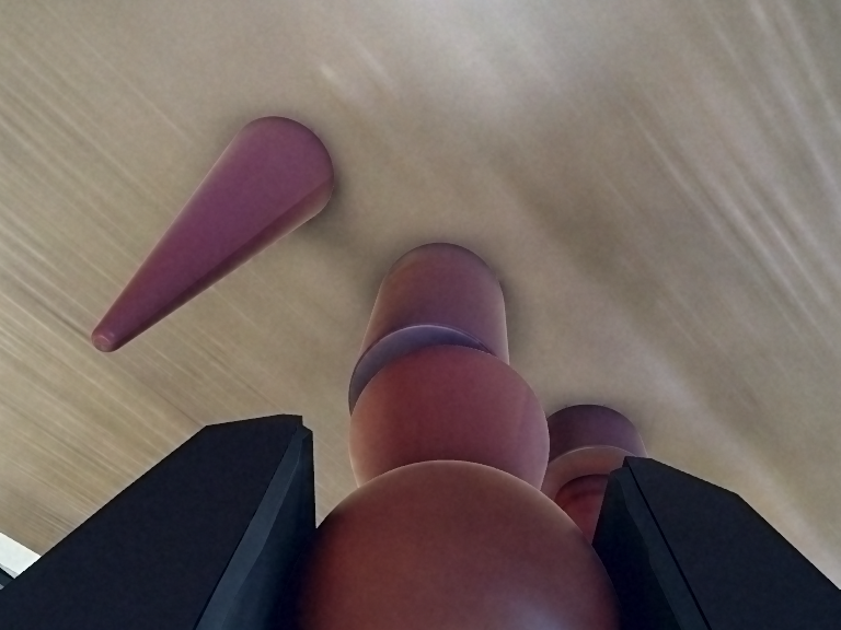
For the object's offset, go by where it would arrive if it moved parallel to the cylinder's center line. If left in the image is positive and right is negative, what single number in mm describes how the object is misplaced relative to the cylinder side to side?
-4.3 mm
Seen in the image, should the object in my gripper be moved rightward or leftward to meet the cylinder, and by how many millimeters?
Leftward, 4.3 mm
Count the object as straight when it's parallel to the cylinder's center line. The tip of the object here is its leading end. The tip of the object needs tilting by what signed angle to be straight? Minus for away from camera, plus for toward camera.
+25°
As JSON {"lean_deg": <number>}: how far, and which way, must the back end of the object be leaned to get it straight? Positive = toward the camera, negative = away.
{"lean_deg": -25}
